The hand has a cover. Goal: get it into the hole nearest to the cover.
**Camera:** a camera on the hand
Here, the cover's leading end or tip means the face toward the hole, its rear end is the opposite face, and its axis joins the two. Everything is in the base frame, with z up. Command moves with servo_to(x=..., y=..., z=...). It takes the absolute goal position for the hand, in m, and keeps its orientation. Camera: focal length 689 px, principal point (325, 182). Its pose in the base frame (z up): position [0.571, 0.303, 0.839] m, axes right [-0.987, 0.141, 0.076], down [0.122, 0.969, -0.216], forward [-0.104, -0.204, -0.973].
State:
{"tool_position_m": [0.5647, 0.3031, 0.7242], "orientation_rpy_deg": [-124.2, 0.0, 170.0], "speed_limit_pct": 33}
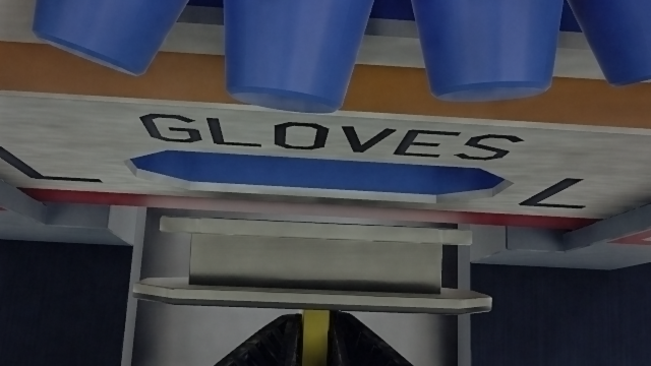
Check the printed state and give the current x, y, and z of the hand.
[0.5647, 0.3031, 0.7242]
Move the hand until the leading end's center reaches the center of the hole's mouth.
servo_to(x=0.5643, y=0.2978, z=0.7341)
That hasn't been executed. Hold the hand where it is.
servo_to(x=0.5647, y=0.3031, z=0.7242)
